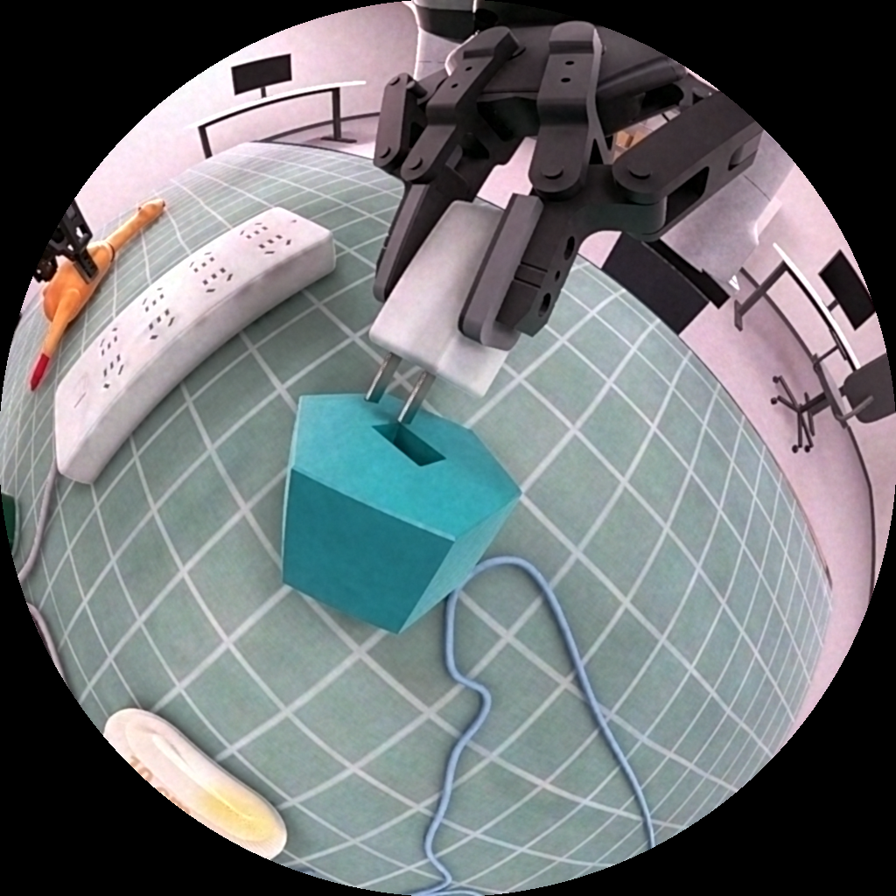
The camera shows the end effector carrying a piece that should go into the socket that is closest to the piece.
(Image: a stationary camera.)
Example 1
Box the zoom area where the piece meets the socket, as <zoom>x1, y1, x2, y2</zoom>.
<zoom>210, 200, 570, 560</zoom>
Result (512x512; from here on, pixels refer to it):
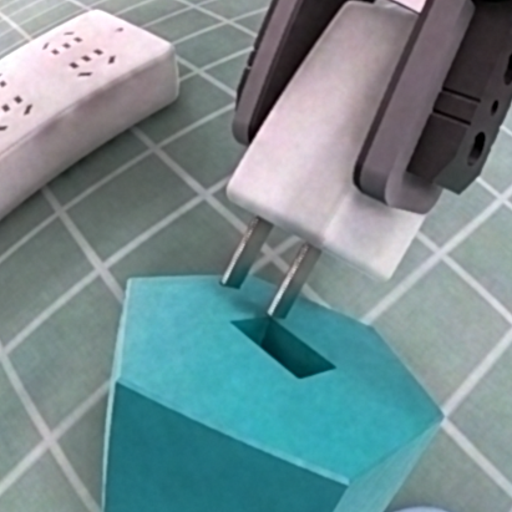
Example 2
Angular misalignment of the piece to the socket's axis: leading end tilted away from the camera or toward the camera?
toward
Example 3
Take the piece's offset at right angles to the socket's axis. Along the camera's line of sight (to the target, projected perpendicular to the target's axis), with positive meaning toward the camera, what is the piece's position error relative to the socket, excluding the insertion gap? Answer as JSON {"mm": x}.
{"mm": -9.1}
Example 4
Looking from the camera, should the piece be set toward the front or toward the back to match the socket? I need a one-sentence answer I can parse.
It should be set toward the front.
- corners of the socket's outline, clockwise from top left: (228, 321), (269, 316), (337, 367), (299, 379)
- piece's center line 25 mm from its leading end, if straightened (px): (295, 182)
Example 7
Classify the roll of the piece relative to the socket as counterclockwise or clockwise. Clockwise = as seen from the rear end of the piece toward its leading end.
counterclockwise
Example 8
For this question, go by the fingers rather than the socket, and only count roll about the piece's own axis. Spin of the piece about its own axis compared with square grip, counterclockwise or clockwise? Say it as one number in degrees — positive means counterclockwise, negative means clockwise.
7
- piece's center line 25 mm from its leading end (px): (312, 190)
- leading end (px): (251, 301)
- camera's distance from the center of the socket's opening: 8.1 cm
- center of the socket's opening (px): (282, 344)
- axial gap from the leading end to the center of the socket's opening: 2.1 mm
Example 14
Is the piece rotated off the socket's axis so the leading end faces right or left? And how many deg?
8 degrees left
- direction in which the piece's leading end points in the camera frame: [-0.49, 0.85, 0.18]
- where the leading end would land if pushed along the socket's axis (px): (248, 310)
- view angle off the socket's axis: 64 degrees
